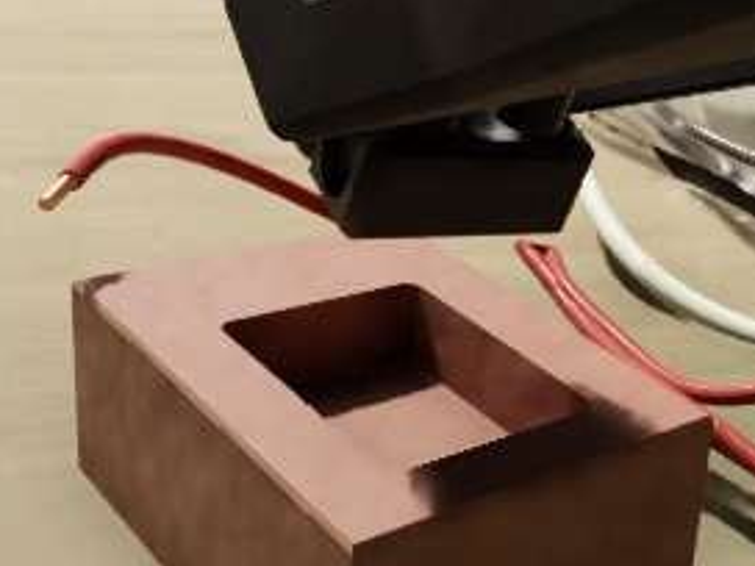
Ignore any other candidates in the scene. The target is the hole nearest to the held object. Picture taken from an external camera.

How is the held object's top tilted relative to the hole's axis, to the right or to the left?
right

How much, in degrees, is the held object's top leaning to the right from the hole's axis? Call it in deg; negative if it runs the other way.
13

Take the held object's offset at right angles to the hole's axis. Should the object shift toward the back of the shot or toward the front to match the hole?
Toward the back

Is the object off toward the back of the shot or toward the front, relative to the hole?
Toward the front

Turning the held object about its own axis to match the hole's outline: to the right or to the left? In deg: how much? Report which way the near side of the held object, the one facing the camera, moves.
8 degrees right

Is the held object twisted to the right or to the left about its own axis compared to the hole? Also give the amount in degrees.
8 degrees left

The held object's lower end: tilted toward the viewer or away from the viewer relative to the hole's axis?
away
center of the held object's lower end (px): (394, 135)
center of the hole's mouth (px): (402, 364)

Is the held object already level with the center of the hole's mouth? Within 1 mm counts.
no
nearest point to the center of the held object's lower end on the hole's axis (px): (415, 128)
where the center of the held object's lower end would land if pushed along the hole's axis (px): (382, 376)
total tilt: 19 degrees
